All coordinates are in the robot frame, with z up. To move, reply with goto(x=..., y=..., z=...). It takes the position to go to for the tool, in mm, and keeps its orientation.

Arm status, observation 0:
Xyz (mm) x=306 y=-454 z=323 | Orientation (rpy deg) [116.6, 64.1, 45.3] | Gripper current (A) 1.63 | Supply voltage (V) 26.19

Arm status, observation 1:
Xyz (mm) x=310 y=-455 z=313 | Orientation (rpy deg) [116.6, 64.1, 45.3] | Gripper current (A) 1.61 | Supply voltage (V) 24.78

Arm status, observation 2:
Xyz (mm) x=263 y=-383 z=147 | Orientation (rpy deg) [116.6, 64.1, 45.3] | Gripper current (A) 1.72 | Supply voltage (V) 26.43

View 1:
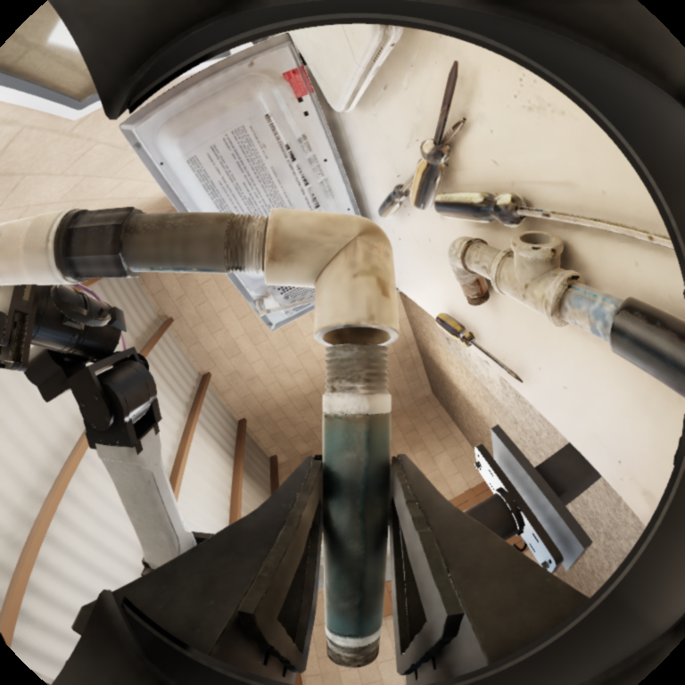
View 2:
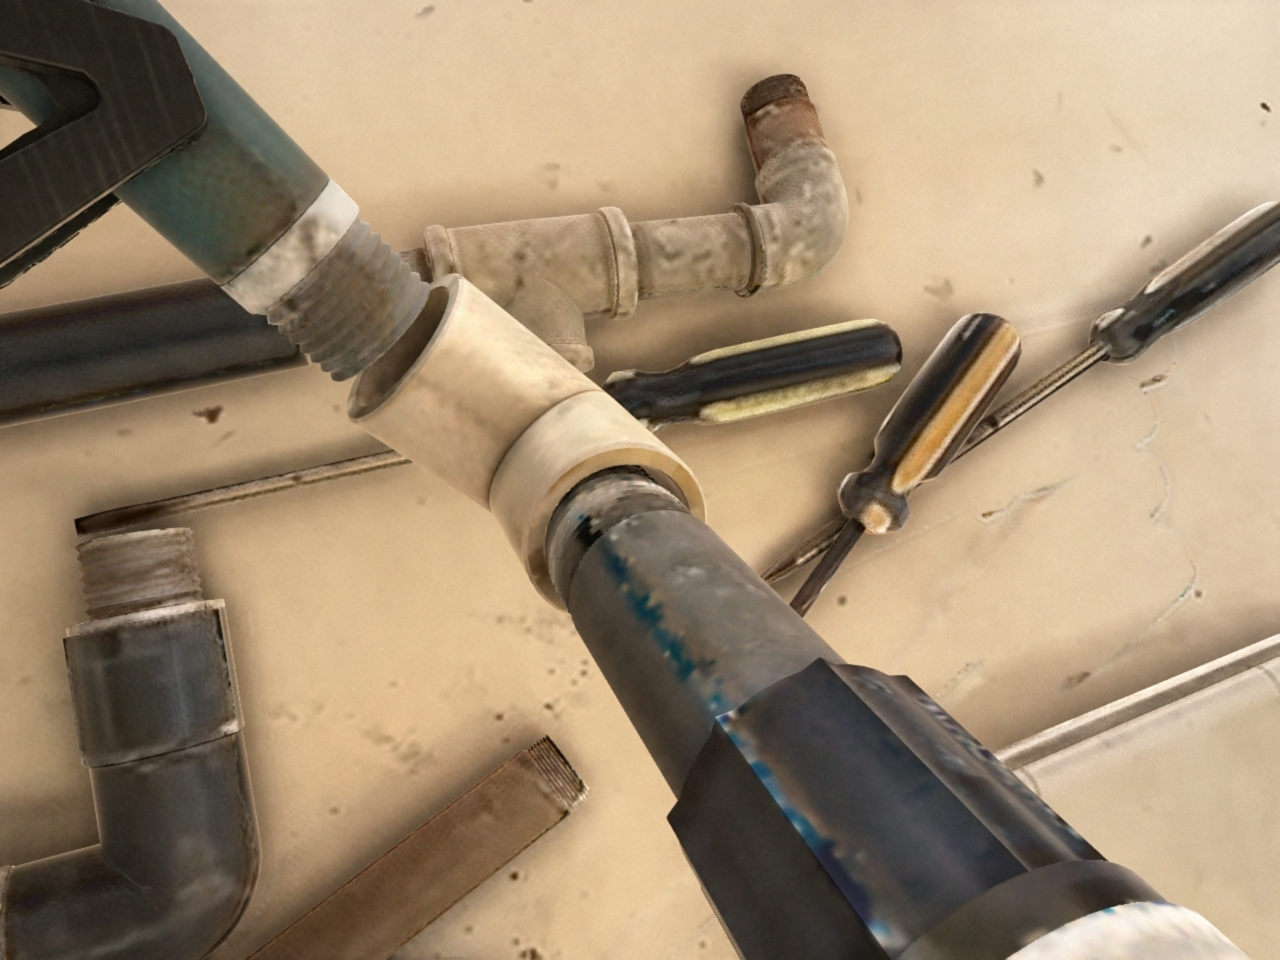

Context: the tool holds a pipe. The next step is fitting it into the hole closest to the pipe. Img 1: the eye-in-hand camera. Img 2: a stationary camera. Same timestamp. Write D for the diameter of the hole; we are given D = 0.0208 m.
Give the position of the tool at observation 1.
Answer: x=310 y=-455 z=313
